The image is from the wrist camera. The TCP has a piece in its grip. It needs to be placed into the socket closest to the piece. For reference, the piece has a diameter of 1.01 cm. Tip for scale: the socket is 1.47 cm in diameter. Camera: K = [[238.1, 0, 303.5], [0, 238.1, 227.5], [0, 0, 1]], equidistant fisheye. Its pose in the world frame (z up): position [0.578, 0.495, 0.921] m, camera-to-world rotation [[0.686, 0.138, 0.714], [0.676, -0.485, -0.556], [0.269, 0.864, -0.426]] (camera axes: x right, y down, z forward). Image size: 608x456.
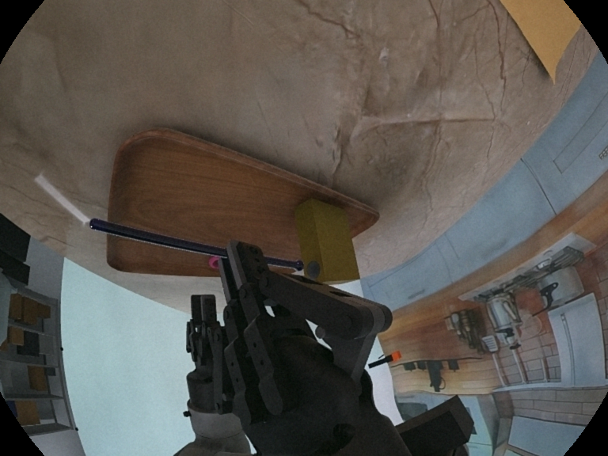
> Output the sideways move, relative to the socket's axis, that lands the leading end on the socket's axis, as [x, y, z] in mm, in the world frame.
[0.0, 1.9, 4.2]
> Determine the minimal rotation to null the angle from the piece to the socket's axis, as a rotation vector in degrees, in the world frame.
[0, 4, 2]
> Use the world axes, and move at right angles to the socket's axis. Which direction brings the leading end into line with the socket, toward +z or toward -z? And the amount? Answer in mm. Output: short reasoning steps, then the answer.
Move toward the bottom of the picture ≈ 3.1 mm, along [0.00, -0.40, 0.92]
Move further from the camera ≈ -3.4 mm, along [0.00, -0.92, -0.40]
z: 3.1 × 0.92 + -3.4 × -0.4 = 4.2 mm
=> 4.2 mm +z
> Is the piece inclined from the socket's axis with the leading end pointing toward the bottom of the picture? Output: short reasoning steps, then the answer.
Leading end at (301, 266)
50 mm back along its center line: (254, 258)
If it were straight, that would be at (253, 263)
The difference has a component of 5.6 px toward the top of the picture
At about 1.39 px/mm, that's 5.6 / 1.39 = 4.0 mm
Its tail end leans asin(4.0 / 50) = 5° that way, so its leading end points toward the bottom of the picture
=> yes
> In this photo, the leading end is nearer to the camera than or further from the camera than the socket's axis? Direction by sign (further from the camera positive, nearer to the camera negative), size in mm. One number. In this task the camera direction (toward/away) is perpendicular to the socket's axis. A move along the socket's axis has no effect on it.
3.4
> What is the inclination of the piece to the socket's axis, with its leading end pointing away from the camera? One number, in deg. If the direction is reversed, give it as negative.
1
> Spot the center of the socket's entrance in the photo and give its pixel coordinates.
(313, 269)
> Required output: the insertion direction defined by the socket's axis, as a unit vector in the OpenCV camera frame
[0.69, 0.14, 0.71]
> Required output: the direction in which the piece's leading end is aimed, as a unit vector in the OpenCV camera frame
[0.67, 0.22, 0.71]
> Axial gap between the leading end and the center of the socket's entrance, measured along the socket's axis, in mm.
11.0 mm
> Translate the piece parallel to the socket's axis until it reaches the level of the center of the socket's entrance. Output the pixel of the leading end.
(310, 266)
